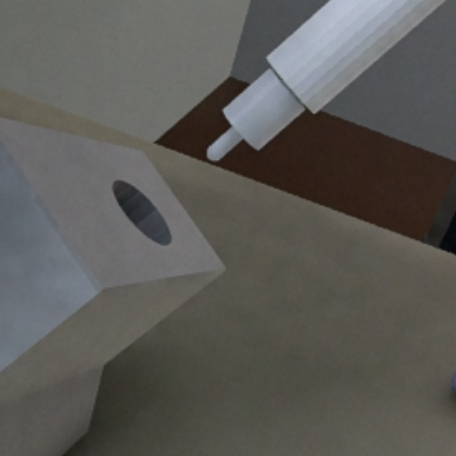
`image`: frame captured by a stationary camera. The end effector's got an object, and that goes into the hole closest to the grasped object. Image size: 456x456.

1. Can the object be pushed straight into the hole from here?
Not yet. Swing the object's back end 2° toward the bottom of the picture, pivoting on its leading end. Shift the object 4.1 mm toward the viewer. Then guide it straight in.
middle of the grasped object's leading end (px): [208, 158]
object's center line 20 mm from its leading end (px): [300, 77]
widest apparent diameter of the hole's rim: 84 px
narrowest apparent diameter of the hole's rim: 28 px
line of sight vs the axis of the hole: 70°
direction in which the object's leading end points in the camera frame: [-0.76, 0.63, 0.14]
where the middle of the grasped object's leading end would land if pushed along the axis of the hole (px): [149, 206]
